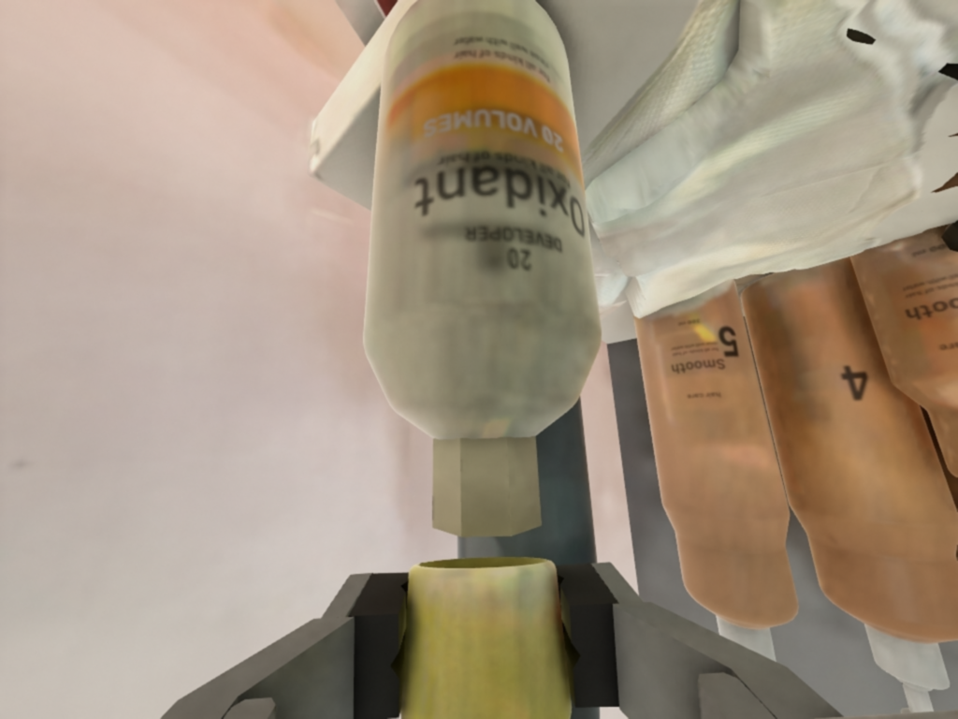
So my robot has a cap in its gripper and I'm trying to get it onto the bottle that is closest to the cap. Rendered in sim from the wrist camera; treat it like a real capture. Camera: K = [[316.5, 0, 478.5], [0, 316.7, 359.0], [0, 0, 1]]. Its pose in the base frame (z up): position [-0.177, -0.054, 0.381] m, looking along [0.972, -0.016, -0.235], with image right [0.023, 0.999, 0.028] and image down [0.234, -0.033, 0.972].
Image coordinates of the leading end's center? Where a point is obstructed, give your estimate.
(482, 561)
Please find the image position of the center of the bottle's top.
(487, 520)
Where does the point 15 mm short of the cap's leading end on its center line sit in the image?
(484, 645)
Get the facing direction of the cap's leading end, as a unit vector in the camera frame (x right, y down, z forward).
[-0.03, -0.88, 0.48]
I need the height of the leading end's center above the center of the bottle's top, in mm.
8 mm
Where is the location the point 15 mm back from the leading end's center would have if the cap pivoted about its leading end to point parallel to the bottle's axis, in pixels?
(484, 636)
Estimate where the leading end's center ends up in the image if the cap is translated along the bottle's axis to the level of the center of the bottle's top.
(481, 527)
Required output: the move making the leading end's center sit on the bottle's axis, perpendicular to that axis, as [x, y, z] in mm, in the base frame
[5.4, 1.4, 0.0]
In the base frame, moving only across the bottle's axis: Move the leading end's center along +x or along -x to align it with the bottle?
+x
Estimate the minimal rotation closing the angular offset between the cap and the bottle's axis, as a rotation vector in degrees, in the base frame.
[0, 15, 0]
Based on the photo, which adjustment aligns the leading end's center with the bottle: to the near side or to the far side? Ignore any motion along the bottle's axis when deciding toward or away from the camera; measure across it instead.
Far side
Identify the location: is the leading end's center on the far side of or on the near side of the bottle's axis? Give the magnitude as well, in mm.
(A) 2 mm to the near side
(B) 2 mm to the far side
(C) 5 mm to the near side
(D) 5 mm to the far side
C
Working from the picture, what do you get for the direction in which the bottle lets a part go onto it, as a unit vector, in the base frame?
[0.00, 0.00, -1.00]
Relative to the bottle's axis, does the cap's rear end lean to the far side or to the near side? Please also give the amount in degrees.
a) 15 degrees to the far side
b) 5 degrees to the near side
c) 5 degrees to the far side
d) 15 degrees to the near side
d
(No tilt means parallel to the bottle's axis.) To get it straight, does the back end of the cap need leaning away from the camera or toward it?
Away from the camera
